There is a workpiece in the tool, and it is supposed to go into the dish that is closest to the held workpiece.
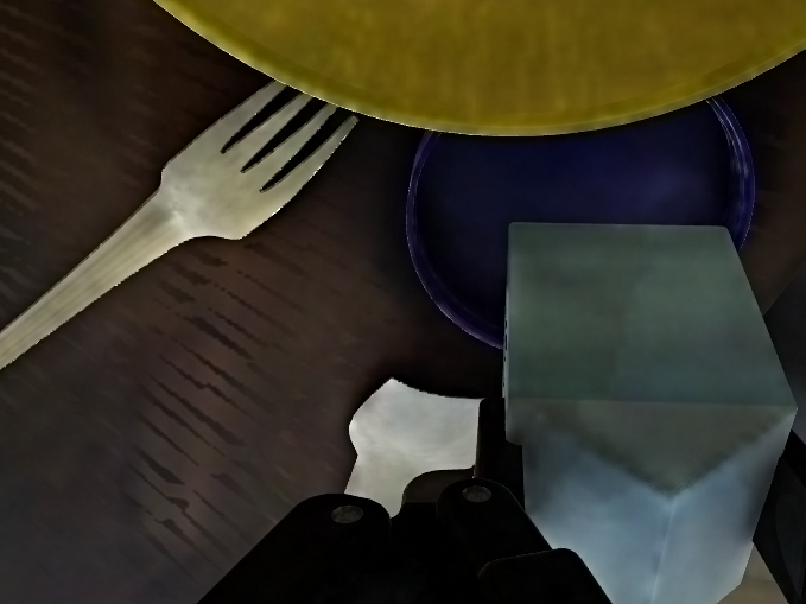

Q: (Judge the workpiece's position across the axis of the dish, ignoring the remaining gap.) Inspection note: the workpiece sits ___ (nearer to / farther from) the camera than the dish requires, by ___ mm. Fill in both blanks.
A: Farther from, 9 mm

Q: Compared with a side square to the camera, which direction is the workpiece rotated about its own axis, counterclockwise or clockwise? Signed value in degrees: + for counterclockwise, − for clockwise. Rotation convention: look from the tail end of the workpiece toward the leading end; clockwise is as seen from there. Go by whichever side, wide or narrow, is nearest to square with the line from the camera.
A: -11

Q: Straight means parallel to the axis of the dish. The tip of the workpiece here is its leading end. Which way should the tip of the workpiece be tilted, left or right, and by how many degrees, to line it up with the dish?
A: Left, 6 degrees

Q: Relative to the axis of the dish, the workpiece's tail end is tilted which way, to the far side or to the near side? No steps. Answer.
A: Far side

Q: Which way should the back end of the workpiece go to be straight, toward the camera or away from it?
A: Toward the camera, by 2°.
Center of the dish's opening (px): (580, 221)
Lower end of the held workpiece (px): (606, 311)
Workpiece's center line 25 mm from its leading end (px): (614, 385)
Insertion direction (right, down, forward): [-0.05, -0.52, 0.85]
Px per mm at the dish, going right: 3.9
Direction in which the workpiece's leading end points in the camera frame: [0.04, -0.58, 0.81]
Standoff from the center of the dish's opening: 29 mm
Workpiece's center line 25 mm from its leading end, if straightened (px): (626, 379)
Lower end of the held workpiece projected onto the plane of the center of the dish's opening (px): (587, 248)
